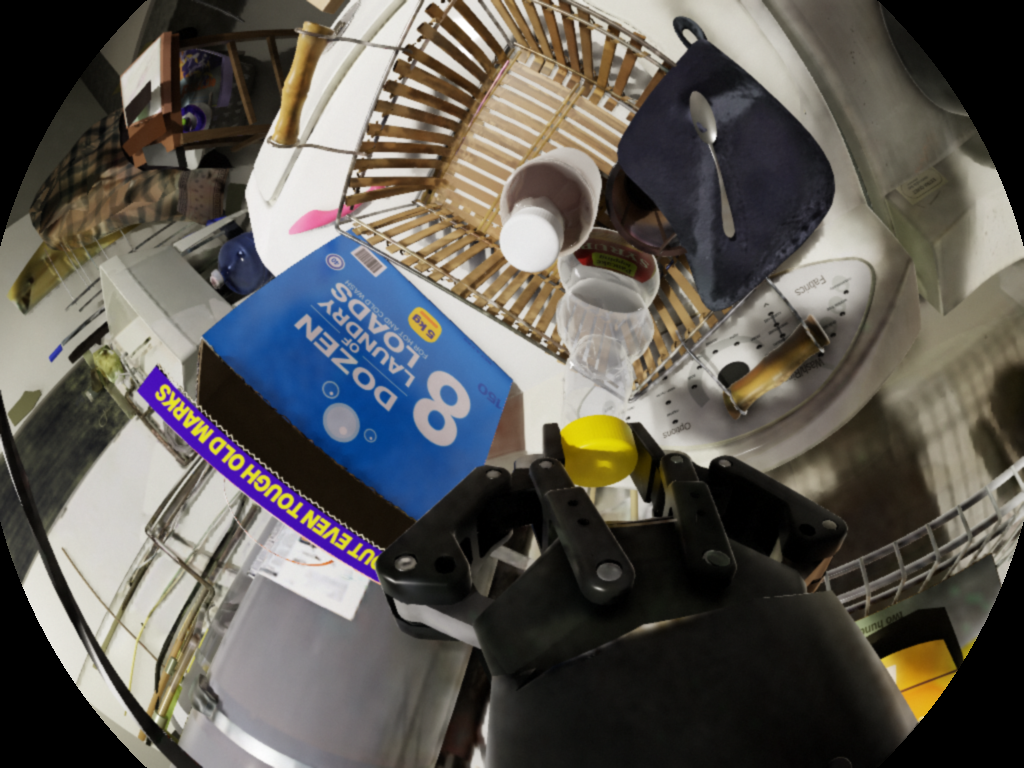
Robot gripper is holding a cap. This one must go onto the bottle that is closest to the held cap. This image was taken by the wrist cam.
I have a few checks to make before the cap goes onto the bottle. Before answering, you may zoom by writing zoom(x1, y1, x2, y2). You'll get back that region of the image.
zoom(520, 370, 650, 500)
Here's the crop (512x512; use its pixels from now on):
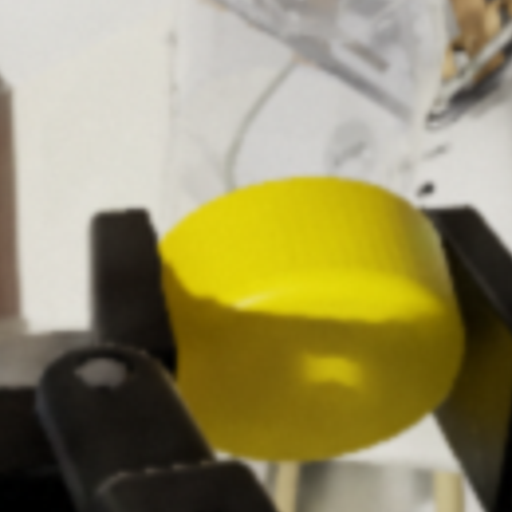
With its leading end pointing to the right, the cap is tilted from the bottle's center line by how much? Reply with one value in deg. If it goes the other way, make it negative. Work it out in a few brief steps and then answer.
Leading end at (293, 277)
10 mm back along its center line: (305, 346)
If it were straight, that would be at (286, 344)
The difference has a component of 19.8 px to the right
At about 8.97 px/mm, that's 19.8 / 8.97 = 2.2 mm
Its back end leans asin(2.2 / 10) = 13° that way, so its leading end points to the left
Final answer: -13
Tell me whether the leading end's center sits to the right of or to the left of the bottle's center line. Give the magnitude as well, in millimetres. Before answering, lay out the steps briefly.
Leading end at (293, 277), bottle at (274, 222)
Gap along the axis ≈ 9.1 mm
Pushed straight on, it lands at (299, 221)
Its miss has a component of 24.3 px to the right
Scale that way ≈ 8.28 px/mm
Offset = 24.3 / 8.28 = 2.9 mm
Final answer: 2.9 mm right
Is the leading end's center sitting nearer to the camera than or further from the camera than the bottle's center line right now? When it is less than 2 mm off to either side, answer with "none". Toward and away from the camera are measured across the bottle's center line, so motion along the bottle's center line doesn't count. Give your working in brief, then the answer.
Leading end at (293, 277), bottle at (274, 222)
Gap along the axis ≈ 9.1 mm
Pushed straight on, it lands at (299, 221)
Its miss has a component of 3.8 px nearer to the camera
Scale that way ≈ 5.79 px/mm
Offset = 3.8 / 5.79 = 0.7 mm
Final answer: none
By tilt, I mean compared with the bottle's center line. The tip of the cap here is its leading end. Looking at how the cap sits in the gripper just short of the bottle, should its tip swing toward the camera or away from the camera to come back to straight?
Its tip should swing 2° away from the camera.
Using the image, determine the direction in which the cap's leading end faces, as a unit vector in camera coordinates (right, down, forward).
[0.01, -0.66, 0.75]
